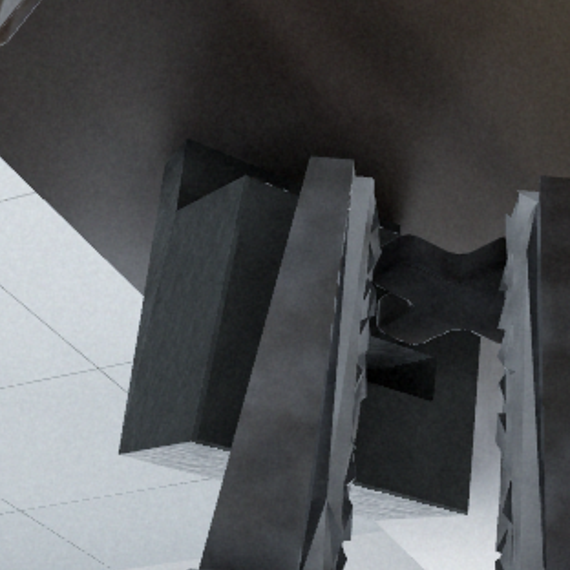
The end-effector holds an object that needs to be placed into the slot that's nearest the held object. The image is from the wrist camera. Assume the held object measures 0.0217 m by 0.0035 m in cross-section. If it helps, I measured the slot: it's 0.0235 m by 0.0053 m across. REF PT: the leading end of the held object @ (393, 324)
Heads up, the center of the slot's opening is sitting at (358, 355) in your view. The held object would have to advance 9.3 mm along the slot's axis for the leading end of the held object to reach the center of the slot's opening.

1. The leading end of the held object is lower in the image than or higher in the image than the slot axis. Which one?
Higher

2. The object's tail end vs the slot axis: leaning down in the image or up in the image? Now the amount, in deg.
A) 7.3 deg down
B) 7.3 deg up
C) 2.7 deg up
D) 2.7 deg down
B

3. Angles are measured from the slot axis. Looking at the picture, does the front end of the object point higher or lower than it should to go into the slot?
lower

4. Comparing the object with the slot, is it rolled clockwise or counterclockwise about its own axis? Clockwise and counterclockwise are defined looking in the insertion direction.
Clockwise

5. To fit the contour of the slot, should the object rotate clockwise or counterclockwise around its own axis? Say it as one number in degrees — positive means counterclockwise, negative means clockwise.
2.6

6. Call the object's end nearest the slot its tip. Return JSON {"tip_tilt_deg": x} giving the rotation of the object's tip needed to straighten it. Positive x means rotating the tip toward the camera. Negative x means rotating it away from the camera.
{"tip_tilt_deg": -10.2}

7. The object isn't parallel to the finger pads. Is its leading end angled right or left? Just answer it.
Left

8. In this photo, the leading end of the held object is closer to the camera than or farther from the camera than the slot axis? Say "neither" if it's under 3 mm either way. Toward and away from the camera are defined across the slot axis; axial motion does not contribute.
neither

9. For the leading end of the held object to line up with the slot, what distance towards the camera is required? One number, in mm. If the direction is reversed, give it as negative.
-0.8
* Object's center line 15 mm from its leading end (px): (487, 279)
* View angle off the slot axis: 35.2 deg
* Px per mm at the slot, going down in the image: 8.8
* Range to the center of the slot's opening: 14.3 cm
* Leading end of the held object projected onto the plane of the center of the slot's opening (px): (348, 336)
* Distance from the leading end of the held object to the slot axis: 2.5 mm
